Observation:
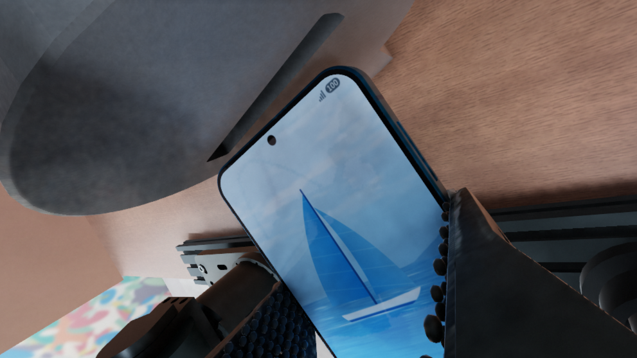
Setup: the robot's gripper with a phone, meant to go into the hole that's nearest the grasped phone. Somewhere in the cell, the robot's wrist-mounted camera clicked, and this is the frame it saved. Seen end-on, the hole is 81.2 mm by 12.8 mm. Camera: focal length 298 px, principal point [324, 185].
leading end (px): [270, 122]
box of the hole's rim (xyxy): [205, 11, 347, 162]
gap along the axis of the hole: 7.5 mm
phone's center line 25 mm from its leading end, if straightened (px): [310, 179]
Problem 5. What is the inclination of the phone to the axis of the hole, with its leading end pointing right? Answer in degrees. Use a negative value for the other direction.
1.3
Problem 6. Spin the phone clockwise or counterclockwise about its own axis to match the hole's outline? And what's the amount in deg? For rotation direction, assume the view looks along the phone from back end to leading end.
8.2 degrees counterclockwise
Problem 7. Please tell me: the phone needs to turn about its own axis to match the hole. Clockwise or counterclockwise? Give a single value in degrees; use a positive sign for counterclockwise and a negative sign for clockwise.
8.2
